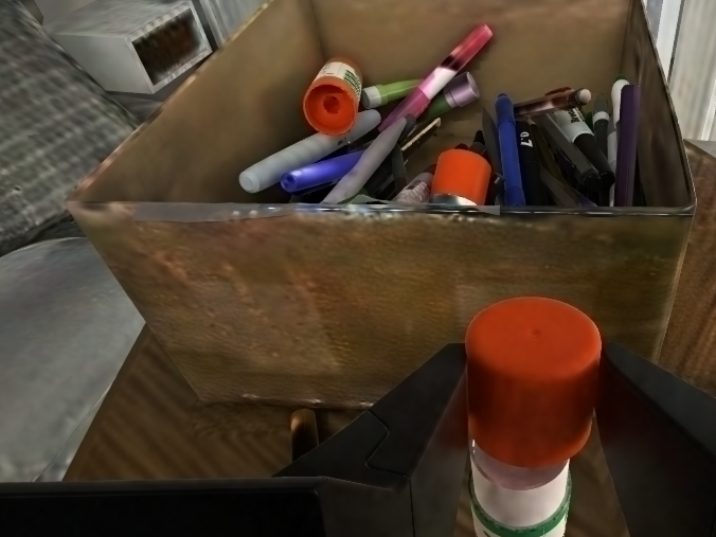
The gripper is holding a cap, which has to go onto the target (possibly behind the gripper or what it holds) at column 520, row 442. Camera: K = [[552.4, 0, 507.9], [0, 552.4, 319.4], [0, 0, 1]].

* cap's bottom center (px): (529, 419)
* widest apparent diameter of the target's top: 102 px
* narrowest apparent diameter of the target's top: 91 px
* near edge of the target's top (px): (519, 490)
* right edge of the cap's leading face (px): (590, 421)
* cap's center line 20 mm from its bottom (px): (532, 345)
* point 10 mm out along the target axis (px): (520, 418)
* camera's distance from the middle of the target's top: 12.7 cm
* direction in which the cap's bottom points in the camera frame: [-0.01, 0.81, 0.59]
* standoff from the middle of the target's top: 10.3 mm
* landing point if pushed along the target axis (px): (528, 444)
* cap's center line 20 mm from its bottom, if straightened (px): (530, 361)
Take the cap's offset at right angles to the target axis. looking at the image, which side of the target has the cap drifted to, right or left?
right
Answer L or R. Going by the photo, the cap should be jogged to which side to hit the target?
L
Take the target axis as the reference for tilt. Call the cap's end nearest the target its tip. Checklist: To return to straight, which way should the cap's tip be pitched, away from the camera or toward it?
The tip should be pitched 12° away from the camera.
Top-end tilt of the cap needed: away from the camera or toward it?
The top end needs tilting 12° toward the camera.
